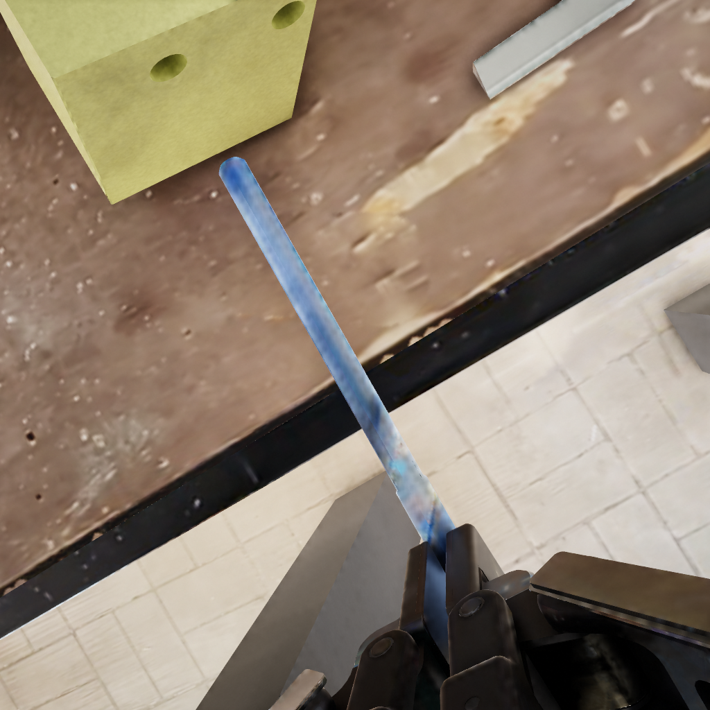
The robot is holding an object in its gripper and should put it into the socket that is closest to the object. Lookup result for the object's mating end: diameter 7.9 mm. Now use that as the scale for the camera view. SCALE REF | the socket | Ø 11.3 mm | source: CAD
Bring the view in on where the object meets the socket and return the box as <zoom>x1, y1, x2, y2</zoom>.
<zoom>90, 0, 370, 280</zoom>
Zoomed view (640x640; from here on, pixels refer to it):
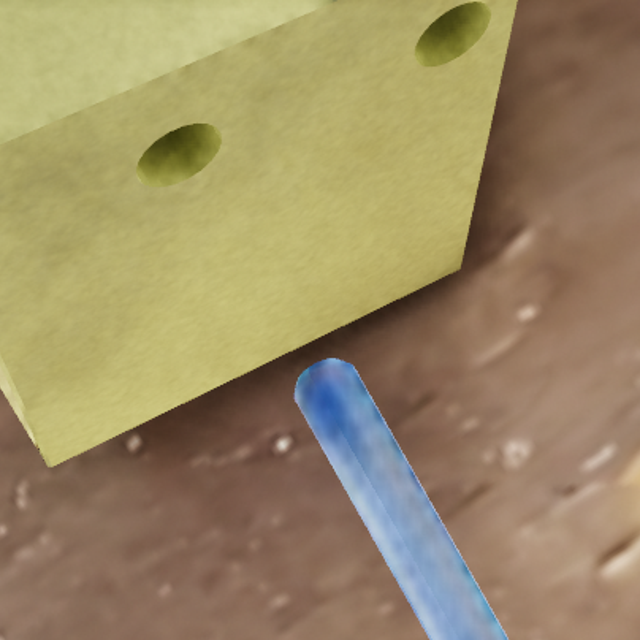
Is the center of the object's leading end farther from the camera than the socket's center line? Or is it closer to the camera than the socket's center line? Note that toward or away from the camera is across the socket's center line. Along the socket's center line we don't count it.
Closer
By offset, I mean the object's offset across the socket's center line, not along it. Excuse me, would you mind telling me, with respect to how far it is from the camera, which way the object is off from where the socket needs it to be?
Too near the camera
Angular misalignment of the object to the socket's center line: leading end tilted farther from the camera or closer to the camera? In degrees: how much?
Farther, 3°
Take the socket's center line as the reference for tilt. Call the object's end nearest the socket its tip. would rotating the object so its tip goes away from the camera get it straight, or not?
no
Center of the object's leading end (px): (318, 372)
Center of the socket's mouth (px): (179, 155)
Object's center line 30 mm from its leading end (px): (442, 592)
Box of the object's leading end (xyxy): [288, 352, 348, 392]
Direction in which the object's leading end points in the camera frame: [-0.49, -0.87, 0.06]
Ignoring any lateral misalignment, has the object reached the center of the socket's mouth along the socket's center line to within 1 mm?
No
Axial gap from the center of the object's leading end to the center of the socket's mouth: 32.2 mm
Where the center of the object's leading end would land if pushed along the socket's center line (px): (177, 138)
